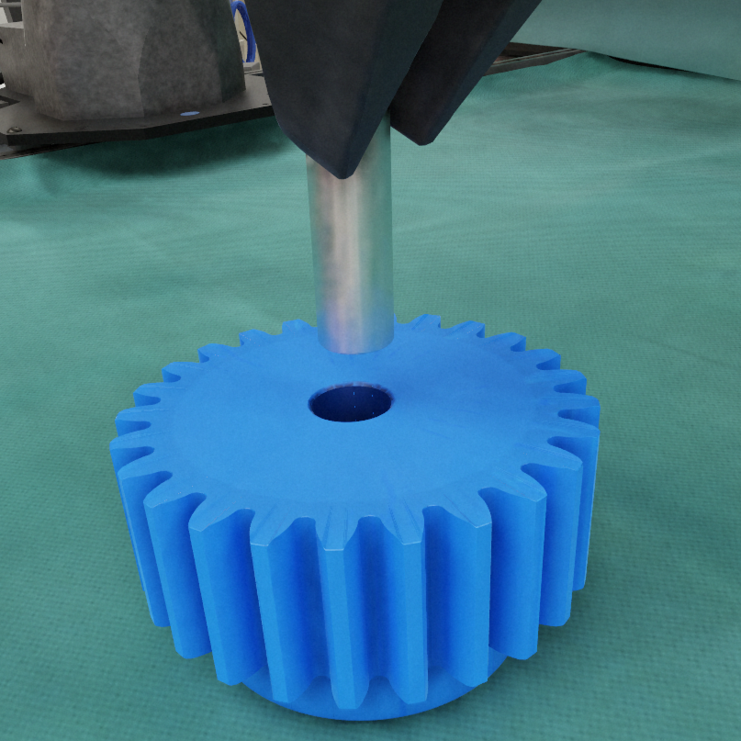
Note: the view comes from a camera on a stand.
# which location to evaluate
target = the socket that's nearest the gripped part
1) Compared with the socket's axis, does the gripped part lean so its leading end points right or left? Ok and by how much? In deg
left, 1.0°

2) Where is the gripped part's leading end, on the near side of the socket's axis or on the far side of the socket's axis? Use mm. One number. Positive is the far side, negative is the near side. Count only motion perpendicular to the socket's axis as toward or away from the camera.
-4

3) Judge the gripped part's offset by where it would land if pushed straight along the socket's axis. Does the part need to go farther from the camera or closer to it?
Farther from the camera, by 4 mm.
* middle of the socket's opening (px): [351, 401]
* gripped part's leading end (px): [356, 340]
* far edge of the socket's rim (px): [350, 383]
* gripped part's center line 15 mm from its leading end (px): [352, 247]
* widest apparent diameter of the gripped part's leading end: 76 px
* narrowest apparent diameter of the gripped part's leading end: 31 px
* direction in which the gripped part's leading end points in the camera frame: [0.06, 0.86, 0.52]
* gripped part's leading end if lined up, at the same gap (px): [346, 331]
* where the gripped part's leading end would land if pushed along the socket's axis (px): [360, 410]
